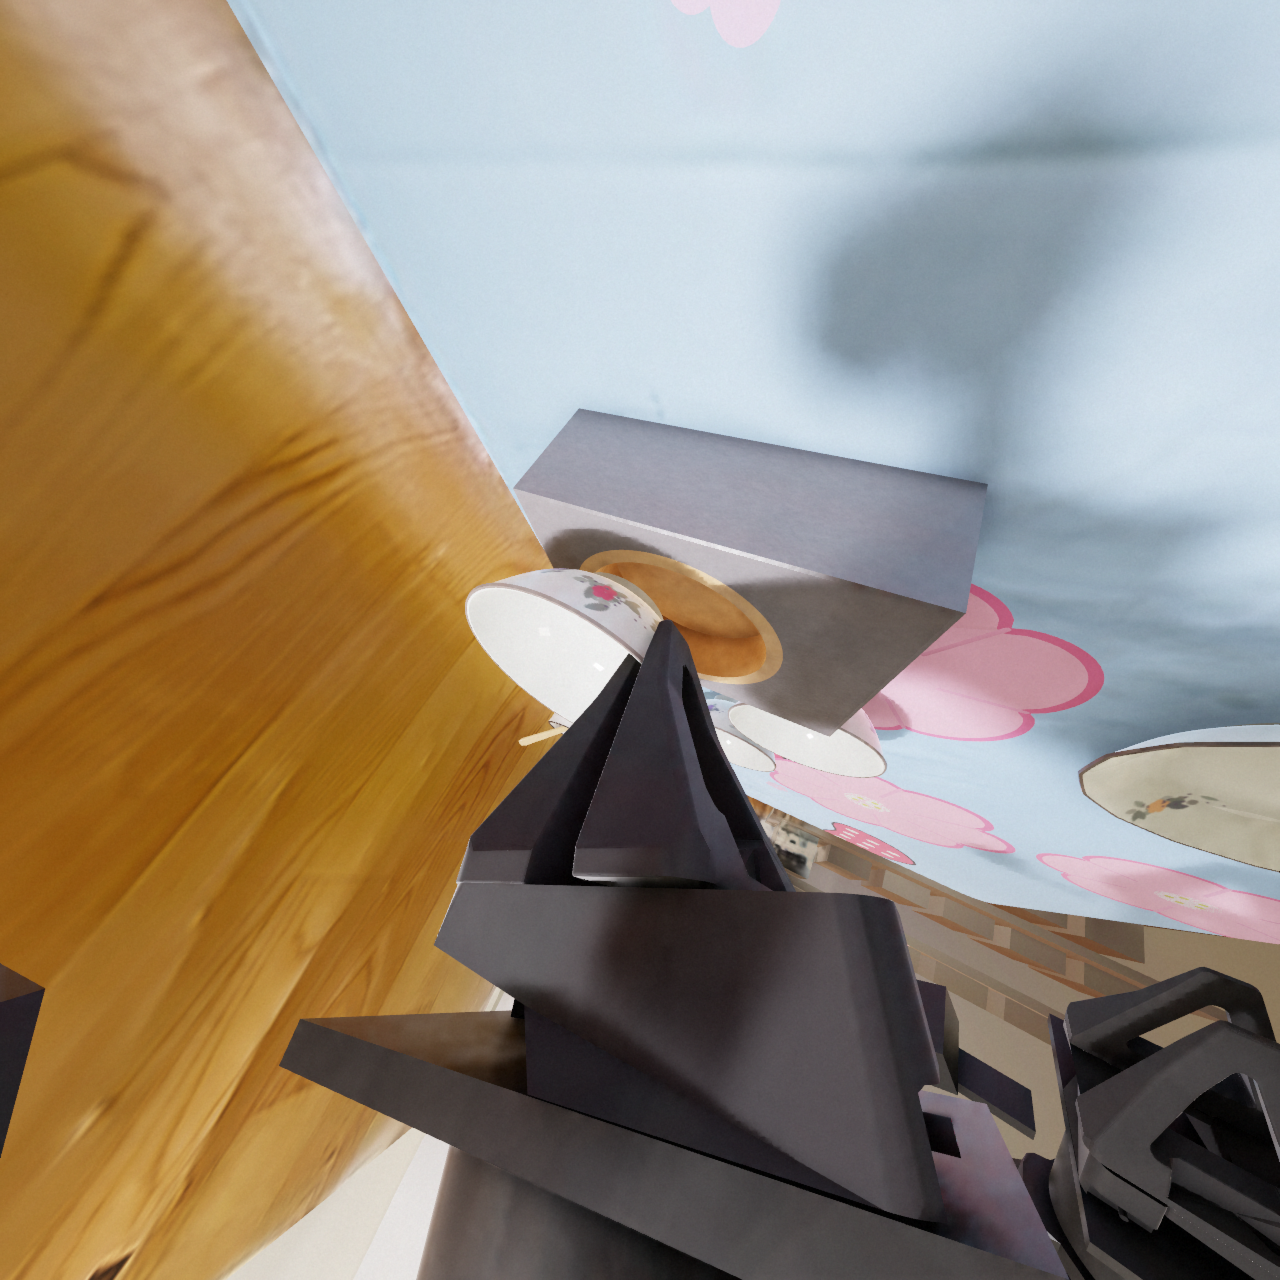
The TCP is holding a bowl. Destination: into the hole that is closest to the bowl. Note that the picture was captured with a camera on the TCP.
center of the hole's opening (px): (673, 627)
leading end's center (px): (620, 610)
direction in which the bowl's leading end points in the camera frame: [0.46, -0.73, 0.51]
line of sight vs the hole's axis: 64°
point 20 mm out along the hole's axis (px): (652, 667)
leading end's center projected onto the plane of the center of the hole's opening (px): (626, 599)

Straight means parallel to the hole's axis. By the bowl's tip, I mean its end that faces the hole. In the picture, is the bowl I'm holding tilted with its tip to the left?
No

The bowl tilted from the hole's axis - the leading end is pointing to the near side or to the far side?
far side

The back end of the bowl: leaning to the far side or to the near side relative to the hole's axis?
near side

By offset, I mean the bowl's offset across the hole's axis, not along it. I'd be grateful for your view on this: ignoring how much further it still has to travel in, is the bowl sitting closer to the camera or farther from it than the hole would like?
closer

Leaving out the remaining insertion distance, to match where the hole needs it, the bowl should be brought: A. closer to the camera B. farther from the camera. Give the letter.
B
